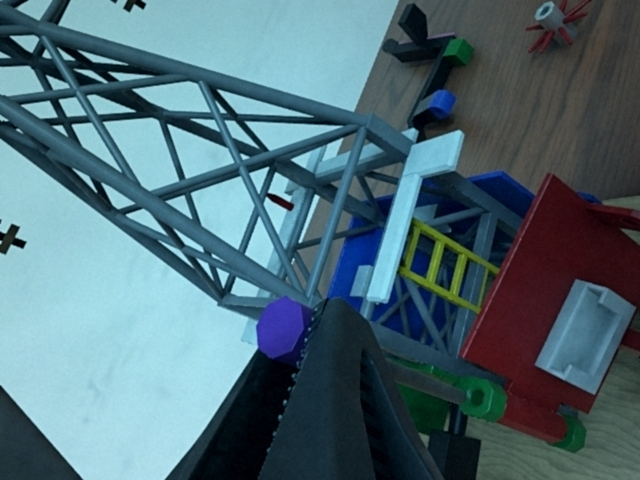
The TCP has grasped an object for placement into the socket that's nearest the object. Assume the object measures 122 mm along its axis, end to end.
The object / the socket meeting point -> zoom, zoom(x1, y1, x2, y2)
zoom(390, 340, 500, 450)
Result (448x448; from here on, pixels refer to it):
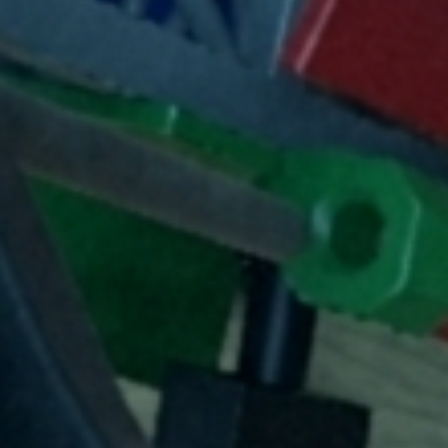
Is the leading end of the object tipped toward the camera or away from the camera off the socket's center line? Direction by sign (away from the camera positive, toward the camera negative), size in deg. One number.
19
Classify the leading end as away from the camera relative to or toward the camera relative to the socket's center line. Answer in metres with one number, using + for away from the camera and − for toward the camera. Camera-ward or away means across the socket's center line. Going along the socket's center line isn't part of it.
0.0018
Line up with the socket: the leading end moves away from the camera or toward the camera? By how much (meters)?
Toward, 0.0018 m
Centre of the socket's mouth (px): x=347, y=230
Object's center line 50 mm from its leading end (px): x=81, y=154
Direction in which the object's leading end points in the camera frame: [0.58, 0.37, 0.72]
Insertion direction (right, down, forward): [0.78, 0.40, 0.47]
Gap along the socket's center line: 0.0039 m
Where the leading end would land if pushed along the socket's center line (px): x=326, y=249
